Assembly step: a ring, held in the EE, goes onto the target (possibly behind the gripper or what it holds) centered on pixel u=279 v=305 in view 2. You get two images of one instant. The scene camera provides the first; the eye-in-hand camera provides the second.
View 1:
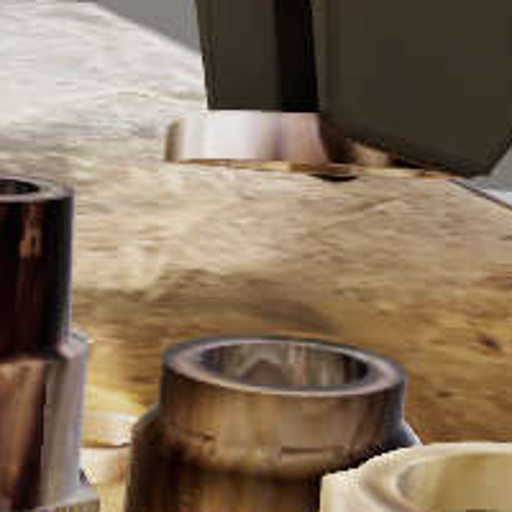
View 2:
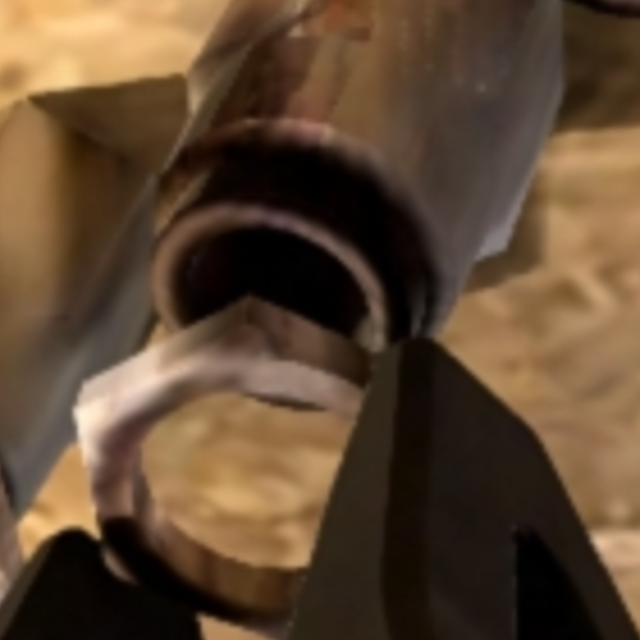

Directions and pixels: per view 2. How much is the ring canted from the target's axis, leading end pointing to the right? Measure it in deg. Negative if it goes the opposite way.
-7
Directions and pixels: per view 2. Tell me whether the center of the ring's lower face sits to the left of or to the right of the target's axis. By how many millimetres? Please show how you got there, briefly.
Leading end at [273, 466], target at [279, 305]
Gap along the axis ≈ 16.5 mm
Pushed straight on, it lands at [338, 322]
Its miss has a component of 60.6 px to the right
Scale that way ≈ 13.11 px/mm
Offset = 60.6 / 13.11 = 4.6 mm
Answer: Right, 4.6 mm
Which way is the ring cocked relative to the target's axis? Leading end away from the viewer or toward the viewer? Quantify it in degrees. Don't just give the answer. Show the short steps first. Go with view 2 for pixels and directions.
Leading end at [273, 466]
10 mm back along its center line: [253, 559]
If it were straight, that would be at [229, 565]
The difference has a component of 13.5 px toward the viewer
At about 9.52 px/mm, that's 13.5 / 9.52 = 1.4 mm
Its back end leans asin(1.4 / 10) = 8° that way, so its leading end points away from the viewer
Answer: Away, 8 degrees
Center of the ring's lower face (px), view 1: [325, 169]
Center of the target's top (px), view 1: [284, 363]
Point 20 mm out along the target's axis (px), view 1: [304, 134]
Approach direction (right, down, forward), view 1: [-0.09, 0.98, 0.15]
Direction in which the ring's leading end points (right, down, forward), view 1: [-0.05, 1.00, -0.04]
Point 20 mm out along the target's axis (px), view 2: [194, 481]
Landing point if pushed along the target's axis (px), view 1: [309, 354]
